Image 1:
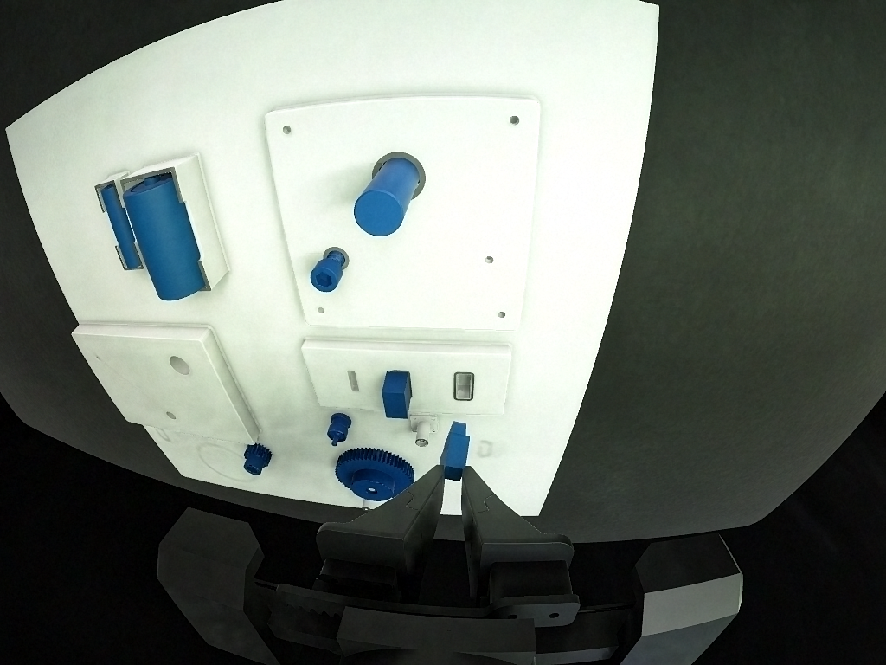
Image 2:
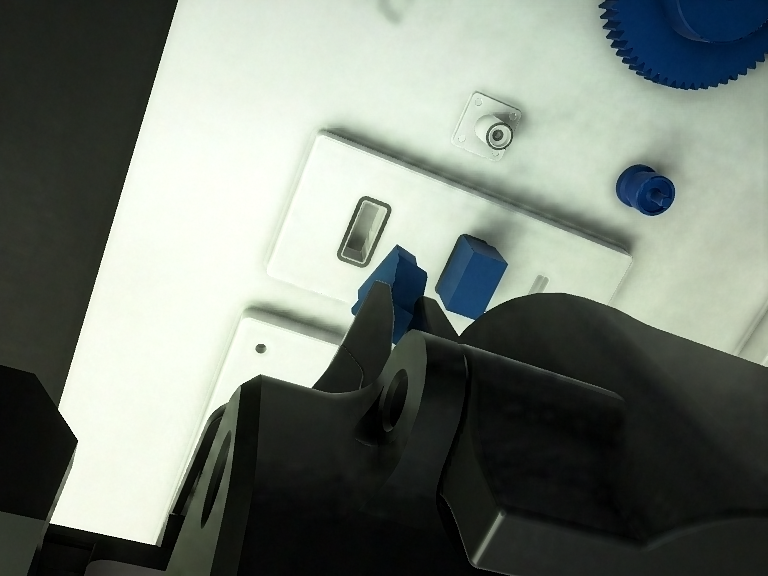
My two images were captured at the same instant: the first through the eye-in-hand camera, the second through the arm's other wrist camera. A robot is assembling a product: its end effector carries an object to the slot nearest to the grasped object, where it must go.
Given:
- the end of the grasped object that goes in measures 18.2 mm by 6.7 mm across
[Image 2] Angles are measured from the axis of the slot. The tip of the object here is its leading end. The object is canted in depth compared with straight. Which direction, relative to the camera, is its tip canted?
Toward the camera

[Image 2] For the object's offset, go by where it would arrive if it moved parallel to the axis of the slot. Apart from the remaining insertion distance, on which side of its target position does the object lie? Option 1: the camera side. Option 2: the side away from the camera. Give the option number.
2

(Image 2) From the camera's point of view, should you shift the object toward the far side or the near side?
The near side

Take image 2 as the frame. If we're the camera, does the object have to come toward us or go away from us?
toward us

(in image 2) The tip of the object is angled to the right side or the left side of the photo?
It is angled to the right side.

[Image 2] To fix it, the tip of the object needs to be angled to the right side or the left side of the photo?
It needs to be angled to the left side.

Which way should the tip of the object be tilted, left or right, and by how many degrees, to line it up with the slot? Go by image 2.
Left, 5 degrees

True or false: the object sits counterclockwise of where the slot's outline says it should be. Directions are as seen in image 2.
False.

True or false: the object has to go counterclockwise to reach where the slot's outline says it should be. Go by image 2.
True.

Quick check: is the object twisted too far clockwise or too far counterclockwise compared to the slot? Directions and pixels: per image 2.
clockwise

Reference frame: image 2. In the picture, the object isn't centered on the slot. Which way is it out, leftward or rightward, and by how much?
Rightward, 2.9 mm
